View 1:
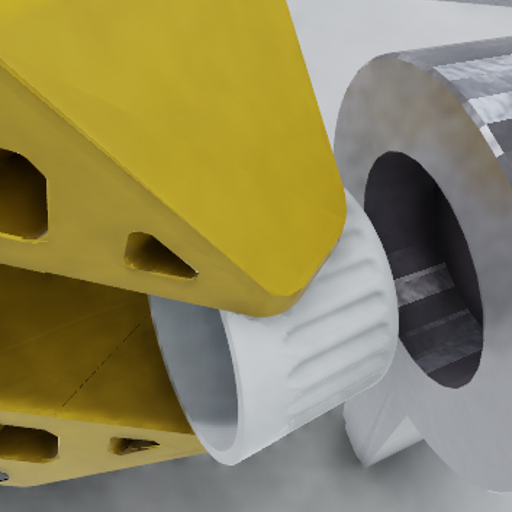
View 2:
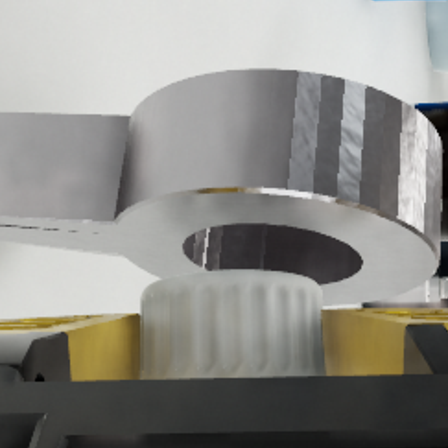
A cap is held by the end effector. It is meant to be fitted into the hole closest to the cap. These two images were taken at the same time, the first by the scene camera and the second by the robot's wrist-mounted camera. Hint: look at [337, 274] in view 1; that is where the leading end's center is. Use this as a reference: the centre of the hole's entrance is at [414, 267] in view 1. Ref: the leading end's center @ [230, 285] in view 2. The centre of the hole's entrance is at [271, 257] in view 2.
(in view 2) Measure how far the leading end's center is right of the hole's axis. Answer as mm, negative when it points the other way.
-6.2
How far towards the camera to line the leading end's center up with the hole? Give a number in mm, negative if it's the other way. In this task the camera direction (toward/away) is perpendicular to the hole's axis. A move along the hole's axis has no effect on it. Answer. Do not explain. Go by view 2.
-5.5
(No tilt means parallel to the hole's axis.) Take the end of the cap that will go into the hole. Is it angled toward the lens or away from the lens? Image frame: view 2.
Toward the lens
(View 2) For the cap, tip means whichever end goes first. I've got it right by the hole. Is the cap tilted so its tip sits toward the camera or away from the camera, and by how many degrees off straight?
Tip toward the camera, 7°
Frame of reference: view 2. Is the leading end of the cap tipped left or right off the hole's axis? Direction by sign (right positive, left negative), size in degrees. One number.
-8
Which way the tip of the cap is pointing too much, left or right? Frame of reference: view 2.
It points too much to the left.
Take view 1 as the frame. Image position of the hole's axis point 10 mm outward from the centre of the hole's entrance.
[342, 292]
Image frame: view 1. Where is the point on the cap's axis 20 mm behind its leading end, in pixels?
[187, 332]
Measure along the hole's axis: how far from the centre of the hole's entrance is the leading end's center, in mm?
7.5 mm
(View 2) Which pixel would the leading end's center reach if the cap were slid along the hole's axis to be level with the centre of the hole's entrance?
[235, 242]
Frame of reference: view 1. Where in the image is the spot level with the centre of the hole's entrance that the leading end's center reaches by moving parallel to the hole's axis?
[387, 258]
